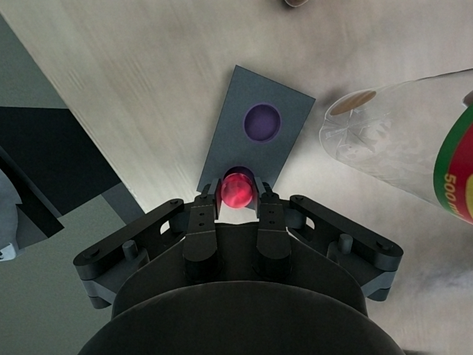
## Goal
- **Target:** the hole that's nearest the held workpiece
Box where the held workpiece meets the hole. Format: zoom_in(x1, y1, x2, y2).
zoom_in(180, 130, 280, 230)
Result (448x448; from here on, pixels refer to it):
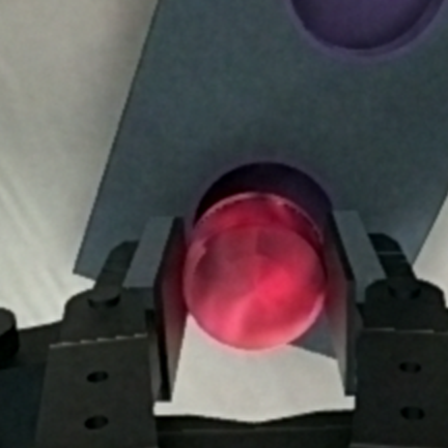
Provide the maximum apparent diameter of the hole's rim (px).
144
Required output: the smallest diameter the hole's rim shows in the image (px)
133
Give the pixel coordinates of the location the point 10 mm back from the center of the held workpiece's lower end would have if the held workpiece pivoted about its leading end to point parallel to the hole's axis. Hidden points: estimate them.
(255, 276)
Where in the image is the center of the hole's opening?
(264, 231)
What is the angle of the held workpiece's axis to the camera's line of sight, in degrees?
24
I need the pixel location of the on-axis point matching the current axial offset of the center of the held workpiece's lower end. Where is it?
(264, 244)
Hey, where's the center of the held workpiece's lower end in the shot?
(255, 257)
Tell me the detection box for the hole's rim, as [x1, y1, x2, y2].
[193, 162, 336, 295]
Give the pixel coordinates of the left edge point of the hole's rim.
(191, 231)
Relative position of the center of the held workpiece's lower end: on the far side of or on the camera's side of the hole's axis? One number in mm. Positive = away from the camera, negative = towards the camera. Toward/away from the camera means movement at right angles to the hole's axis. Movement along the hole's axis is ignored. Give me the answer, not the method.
3.0
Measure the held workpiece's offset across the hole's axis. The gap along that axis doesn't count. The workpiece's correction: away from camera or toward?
Toward the camera.
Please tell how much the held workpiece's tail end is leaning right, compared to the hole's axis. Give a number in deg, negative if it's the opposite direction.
0
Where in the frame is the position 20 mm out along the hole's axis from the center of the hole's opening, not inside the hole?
(265, 267)
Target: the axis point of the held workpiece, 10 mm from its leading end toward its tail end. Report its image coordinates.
(255, 276)
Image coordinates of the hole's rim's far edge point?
(264, 296)
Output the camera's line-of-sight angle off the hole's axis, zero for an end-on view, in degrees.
22
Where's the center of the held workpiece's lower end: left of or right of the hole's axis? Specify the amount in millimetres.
2.1 mm left
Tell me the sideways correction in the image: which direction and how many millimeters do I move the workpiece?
Right, 2.1 mm
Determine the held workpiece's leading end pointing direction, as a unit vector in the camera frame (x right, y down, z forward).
[0.01, -0.35, 0.94]
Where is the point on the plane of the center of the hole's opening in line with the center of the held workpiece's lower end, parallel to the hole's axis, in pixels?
(255, 243)
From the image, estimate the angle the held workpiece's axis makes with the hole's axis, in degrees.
0
